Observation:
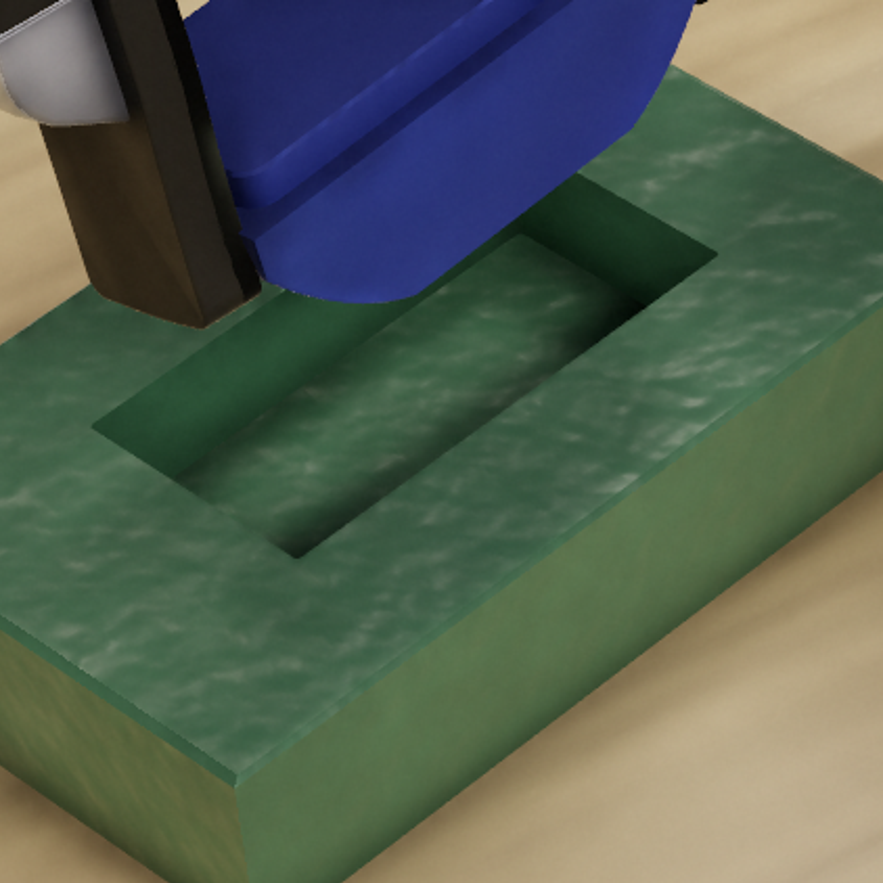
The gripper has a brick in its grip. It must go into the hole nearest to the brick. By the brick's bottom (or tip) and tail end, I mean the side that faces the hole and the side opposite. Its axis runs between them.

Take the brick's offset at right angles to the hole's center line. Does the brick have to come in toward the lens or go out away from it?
out
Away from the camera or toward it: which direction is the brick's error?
Toward the camera.
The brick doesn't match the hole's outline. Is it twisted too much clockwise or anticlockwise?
clockwise
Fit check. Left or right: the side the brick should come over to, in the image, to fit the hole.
Left
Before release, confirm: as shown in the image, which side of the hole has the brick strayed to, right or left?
Right
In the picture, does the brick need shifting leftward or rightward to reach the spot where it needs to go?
It needs shifting leftward.
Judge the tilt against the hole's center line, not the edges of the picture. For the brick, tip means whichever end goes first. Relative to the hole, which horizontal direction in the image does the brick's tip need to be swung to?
Left
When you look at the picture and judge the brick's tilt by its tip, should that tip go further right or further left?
The tip should go further left.
